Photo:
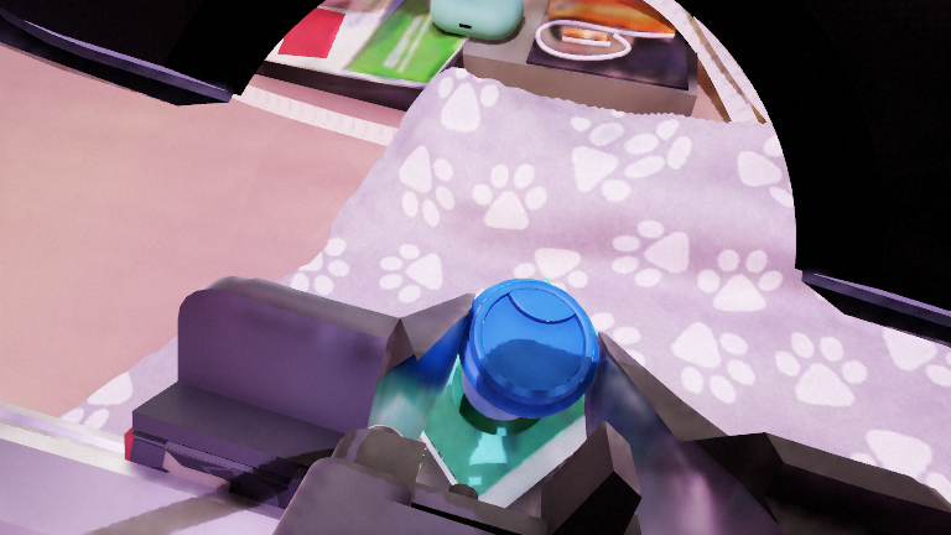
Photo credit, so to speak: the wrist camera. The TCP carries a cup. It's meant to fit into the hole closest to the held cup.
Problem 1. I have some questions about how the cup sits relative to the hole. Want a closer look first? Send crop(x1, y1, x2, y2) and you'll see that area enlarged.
crop(390, 240, 600, 450)
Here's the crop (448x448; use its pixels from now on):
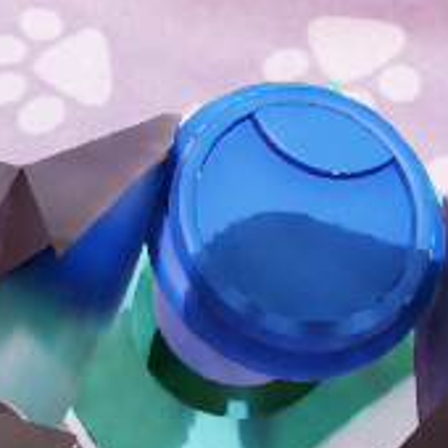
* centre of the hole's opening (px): (237,309)
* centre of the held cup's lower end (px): (236,298)
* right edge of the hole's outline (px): (345,303)
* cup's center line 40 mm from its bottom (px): (298,218)
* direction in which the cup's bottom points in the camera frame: [-0.15, 0.44, 0.88]
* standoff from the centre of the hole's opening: 4.6 mm
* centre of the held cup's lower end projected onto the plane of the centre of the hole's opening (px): (237,310)
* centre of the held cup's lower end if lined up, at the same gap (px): (237,298)

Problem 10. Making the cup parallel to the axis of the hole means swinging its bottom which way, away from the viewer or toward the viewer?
toward

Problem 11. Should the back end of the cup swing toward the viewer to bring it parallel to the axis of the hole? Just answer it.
no

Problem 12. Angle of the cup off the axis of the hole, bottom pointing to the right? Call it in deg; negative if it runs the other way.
-12

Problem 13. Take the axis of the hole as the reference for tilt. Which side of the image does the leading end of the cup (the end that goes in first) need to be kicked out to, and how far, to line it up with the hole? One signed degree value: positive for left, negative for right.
-12°
